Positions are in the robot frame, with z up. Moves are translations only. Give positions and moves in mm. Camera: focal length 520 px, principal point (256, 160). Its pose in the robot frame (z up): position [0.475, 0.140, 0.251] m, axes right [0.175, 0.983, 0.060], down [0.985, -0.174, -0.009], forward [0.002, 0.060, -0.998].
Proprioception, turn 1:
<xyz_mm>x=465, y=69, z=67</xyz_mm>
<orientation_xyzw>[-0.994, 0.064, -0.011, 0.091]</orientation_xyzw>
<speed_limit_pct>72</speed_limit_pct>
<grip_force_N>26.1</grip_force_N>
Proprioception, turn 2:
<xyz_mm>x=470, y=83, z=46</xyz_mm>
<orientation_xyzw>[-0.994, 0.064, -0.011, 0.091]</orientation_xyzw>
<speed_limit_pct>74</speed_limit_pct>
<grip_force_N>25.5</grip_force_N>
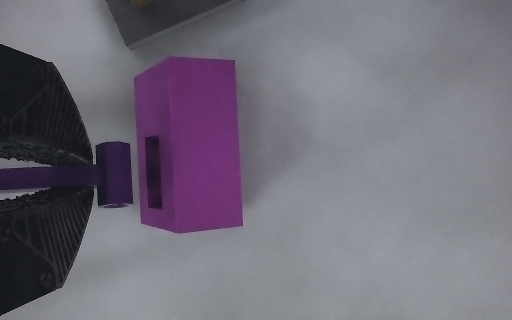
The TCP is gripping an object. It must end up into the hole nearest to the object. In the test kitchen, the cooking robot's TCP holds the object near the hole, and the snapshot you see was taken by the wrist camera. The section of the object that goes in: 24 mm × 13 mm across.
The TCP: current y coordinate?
83 mm
